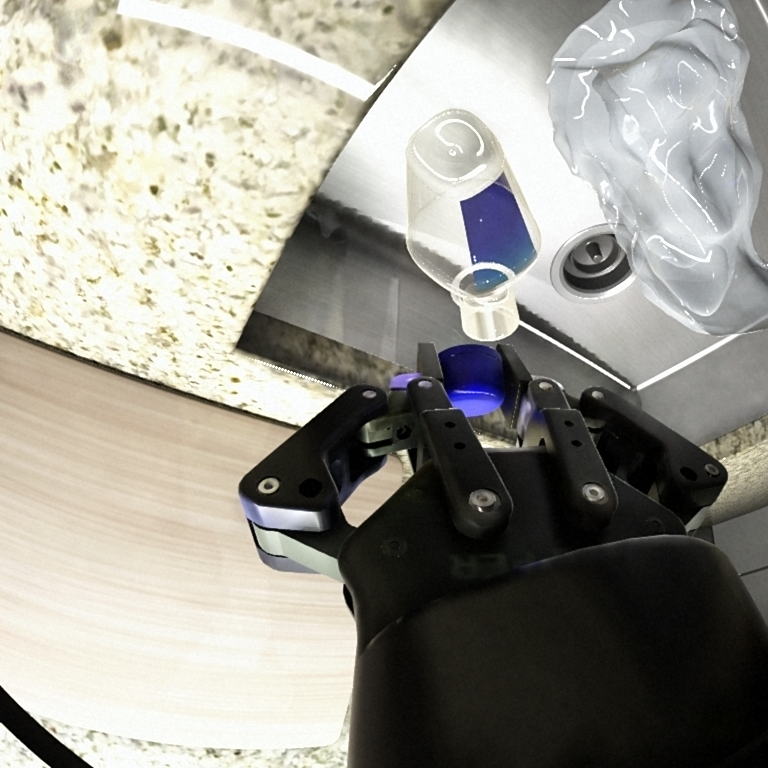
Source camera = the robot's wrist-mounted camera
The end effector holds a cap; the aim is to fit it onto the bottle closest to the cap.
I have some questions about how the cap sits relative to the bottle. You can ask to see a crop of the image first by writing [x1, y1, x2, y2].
[350, 240, 540, 430]
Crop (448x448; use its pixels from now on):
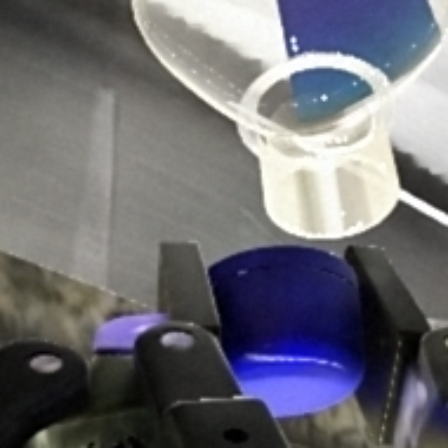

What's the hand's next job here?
Swing the cap's tail end 4 degrees toward the viewer, pivoting on its leading end. Move the cap 1.3 cm to the right and 0.5 cm toward the viewer. Then slide it straight on.

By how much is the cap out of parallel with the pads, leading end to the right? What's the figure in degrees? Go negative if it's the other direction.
0

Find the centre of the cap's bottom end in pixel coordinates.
(275, 289)

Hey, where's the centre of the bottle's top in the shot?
(332, 197)

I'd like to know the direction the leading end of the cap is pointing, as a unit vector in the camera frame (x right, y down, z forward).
[0.02, -0.89, 0.45]

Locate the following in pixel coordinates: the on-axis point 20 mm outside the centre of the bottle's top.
(346, 287)

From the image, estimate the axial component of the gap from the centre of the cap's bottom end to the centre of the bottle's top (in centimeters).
1.5

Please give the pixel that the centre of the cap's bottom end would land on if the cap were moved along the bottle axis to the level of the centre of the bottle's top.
(268, 222)
